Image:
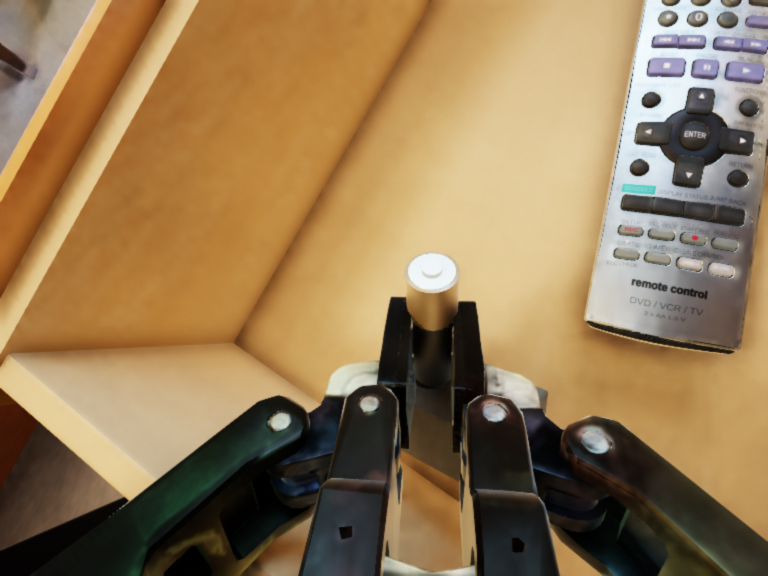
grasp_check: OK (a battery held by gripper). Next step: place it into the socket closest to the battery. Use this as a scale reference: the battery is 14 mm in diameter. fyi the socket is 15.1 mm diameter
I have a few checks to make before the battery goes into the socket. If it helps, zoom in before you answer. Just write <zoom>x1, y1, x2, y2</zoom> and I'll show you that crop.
<zoom>300, 190, 560, 450</zoom>
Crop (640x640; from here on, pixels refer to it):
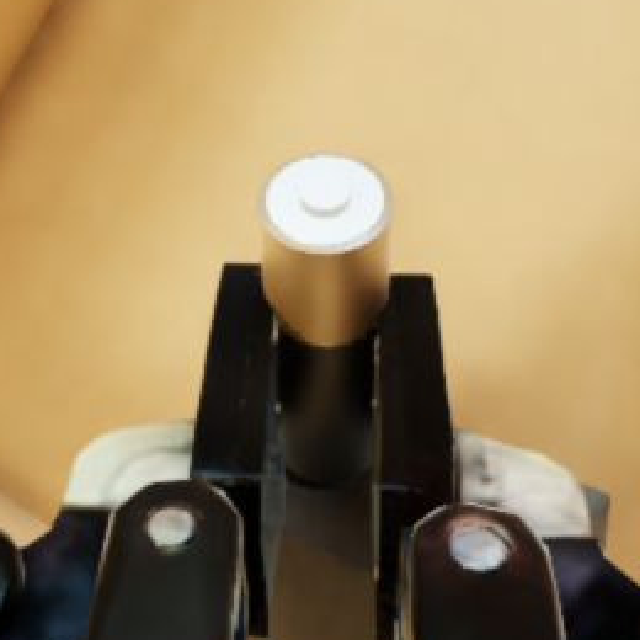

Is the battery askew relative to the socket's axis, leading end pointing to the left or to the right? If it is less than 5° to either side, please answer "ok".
ok

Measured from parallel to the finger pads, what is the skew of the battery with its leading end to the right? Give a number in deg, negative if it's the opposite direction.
0.6

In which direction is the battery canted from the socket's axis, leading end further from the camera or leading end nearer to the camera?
further

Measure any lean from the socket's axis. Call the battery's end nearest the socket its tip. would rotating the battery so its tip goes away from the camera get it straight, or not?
no

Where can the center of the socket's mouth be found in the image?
(325, 453)

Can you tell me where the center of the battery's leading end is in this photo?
(327, 437)

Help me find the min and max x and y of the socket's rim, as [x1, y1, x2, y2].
[269, 419, 382, 490]

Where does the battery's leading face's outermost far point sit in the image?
(326, 392)

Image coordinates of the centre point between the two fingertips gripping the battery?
(326, 340)

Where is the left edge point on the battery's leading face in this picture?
(274, 437)

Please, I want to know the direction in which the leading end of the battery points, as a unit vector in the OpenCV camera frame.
[0.08, 0.64, 0.76]

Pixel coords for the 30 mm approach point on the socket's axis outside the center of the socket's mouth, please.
(320, 258)

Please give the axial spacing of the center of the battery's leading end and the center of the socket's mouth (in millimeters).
2.9

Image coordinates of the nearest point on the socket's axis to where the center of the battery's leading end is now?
(325, 436)

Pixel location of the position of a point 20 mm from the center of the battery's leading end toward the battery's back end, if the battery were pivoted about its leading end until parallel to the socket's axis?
(324, 309)

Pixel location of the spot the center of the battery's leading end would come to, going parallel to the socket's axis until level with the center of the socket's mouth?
(328, 454)

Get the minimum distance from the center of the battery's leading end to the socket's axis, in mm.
0.4
